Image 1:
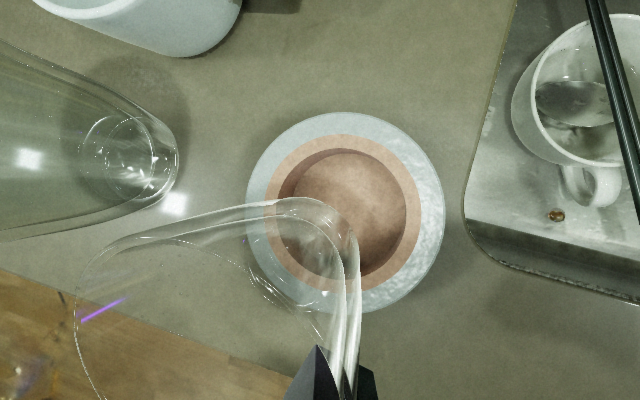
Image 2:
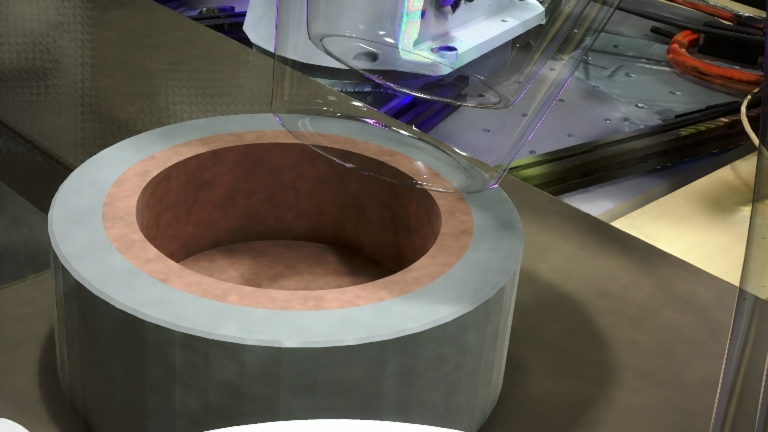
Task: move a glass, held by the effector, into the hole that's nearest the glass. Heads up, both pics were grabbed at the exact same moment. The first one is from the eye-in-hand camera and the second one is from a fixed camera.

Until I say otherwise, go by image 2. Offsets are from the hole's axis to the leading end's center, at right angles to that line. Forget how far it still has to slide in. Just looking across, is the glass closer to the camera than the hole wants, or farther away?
farther away
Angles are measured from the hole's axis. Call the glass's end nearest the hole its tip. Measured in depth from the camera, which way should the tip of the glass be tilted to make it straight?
Away from the camera
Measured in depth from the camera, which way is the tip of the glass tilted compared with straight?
Toward the camera
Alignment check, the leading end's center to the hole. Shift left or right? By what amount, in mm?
17.4 mm left
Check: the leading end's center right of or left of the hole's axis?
Right
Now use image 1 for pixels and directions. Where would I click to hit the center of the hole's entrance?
(338, 214)
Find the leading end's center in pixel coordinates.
(306, 247)
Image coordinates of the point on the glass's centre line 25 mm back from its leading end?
(282, 276)
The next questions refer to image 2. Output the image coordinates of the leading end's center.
(383, 150)
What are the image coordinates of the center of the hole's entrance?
(290, 208)
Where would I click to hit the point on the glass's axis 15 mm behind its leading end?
(408, 79)
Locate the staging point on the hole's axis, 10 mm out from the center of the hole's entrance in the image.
(292, 163)
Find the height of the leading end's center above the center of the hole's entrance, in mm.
11.5
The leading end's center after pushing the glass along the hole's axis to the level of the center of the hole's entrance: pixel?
(378, 202)
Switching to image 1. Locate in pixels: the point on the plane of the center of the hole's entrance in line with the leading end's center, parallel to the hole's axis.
(312, 243)
